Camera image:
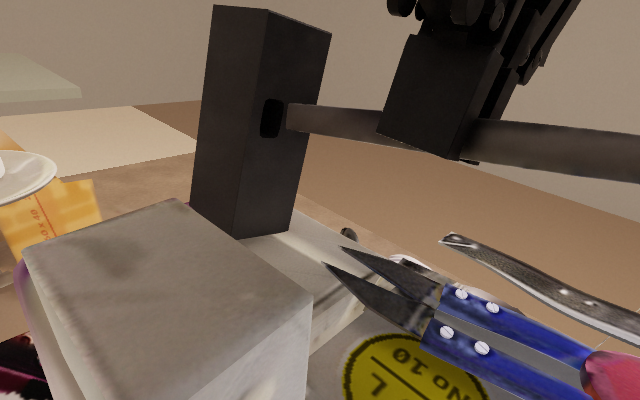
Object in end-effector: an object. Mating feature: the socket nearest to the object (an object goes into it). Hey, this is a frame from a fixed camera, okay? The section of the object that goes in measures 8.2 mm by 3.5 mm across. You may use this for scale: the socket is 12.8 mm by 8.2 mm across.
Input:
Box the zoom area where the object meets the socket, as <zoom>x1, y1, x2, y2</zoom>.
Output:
<zoom>250, 30, 400, 180</zoom>
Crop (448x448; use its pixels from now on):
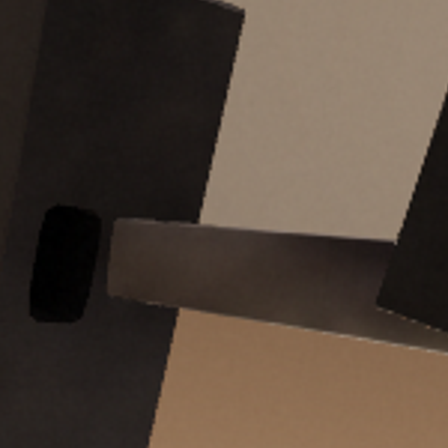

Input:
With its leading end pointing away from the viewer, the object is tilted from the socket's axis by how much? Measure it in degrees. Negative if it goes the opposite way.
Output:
-3

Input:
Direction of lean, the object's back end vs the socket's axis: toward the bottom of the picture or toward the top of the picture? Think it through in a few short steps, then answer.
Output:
Leading end at [118, 258]
20 mm back along its center line: [270, 278]
If it were straight, that would be at [252, 310]
The difference has a component of 37.5 px toward the top of the picture
At about 11.12 px/mm, that's 37.5 / 11.12 = 3.4 mm
Its back end leans asin(3.4 / 20) = 10° that way, so its leading end points toward the bottom of the picture
Final answer: up

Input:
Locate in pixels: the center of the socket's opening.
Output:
[65, 266]

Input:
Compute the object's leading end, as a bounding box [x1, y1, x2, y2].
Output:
[106, 217, 130, 297]

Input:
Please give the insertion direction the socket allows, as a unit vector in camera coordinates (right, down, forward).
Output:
[-0.67, -0.39, 0.64]

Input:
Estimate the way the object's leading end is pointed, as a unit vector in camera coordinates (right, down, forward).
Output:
[-0.75, -0.23, 0.62]

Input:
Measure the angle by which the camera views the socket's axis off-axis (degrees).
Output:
38°

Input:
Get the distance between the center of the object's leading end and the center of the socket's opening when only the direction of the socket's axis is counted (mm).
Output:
9.0 mm

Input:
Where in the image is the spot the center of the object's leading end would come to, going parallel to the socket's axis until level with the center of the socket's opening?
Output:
[67, 238]
